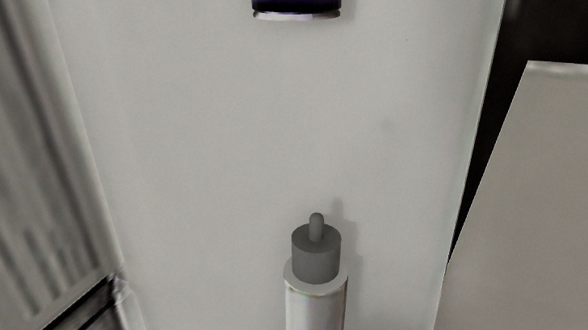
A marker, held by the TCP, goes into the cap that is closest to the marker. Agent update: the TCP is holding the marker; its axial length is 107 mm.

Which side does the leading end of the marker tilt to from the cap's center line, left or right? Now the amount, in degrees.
1° right

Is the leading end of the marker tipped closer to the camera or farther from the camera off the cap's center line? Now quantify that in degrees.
1° closer

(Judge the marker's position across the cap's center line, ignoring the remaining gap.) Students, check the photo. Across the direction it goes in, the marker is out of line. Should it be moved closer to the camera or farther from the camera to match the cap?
Farther
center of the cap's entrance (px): [296, 15]
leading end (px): [316, 213]
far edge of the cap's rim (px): [297, 10]
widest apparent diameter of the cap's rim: 72 px
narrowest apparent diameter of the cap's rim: 9 px
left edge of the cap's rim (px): [260, 15]
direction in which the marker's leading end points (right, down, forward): [0.01, -0.85, -0.52]
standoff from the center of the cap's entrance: 32.2 mm
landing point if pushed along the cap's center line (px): [317, 18]
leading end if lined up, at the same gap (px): [300, 201]
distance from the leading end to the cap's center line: 5.1 mm
